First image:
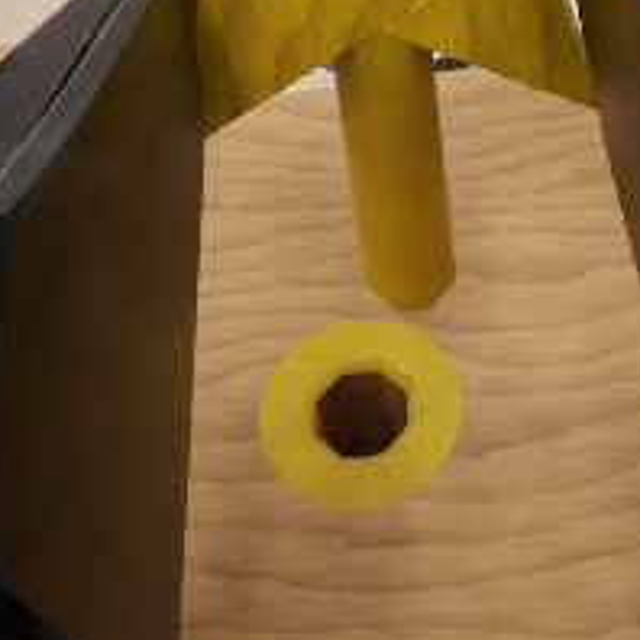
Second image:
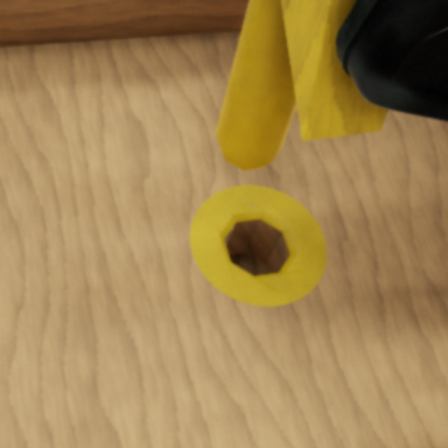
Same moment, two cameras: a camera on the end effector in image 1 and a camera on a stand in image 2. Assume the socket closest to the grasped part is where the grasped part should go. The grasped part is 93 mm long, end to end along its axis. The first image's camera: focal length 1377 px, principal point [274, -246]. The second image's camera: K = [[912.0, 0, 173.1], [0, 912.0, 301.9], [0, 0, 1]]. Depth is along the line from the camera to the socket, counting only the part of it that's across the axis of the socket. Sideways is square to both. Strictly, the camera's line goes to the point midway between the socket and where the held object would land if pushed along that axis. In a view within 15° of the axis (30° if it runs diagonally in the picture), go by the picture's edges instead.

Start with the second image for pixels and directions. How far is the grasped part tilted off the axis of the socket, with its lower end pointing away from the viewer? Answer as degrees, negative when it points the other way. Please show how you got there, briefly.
Lower end at [245, 151]
20 mm back along its center line: [273, 59]
If it were straight, that would be at [279, 65]
The difference has a component of 4.3 px away from the viewer
At about 5.27 px/mm, that's 4.3 / 5.27 = 0.8 mm
Its rear end leans asin(0.8 / 20) = 2° that way, so its lower end points toward the viewer
=> -2
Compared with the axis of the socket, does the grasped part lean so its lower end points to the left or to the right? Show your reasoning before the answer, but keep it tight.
Lower end at [245, 151]
20 mm back along its center line: [273, 59]
If it were straight, that would be at [279, 65]
The difference has a component of 8.0 px to the left
At about 7.13 px/mm, that's 8.0 / 7.13 = 1.1 mm
Its rear end leans asin(1.1 / 20) = 3° that way, so its lower end points to the right
=> right
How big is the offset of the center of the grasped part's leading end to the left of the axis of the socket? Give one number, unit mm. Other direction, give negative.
+8.2
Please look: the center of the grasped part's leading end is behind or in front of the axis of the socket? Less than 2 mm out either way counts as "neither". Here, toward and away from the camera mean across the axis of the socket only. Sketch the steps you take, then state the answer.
The second image: lower end at [245, 151], socket at [259, 243]
The first image: lower end at [412, 284], socket at [359, 407]
Let g be the gap along the axis, d the offset away from the second image's camera, and s the offset to the right in the second image
s ≈ -8.2 mm
In the second image it looks 12.2 mm out along the axis: 0.56 g + 0.83 d + 0.04 s = 12.2
In the first image it looks 10.4 mm out along the axis: 0.59 g - 0.6 d - 0.54 s = 10.4
Solving: g = 15.1 mm, d = 4.9 mm
=> behind
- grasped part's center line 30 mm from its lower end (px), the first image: [385, 80]
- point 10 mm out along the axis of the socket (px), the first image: [344, 351]
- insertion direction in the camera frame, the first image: [0.20, 0.86, 0.48]
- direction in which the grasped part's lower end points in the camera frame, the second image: [-0.13, 0.51, 0.85]
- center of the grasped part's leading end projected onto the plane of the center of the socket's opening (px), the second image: [225, 203]
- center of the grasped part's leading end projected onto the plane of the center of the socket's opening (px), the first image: [432, 371]
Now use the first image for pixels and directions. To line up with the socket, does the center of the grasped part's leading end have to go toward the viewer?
yes
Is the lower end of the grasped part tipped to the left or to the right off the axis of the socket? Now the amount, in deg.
left, 4°
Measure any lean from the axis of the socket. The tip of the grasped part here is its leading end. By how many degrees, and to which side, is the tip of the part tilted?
4° to the left
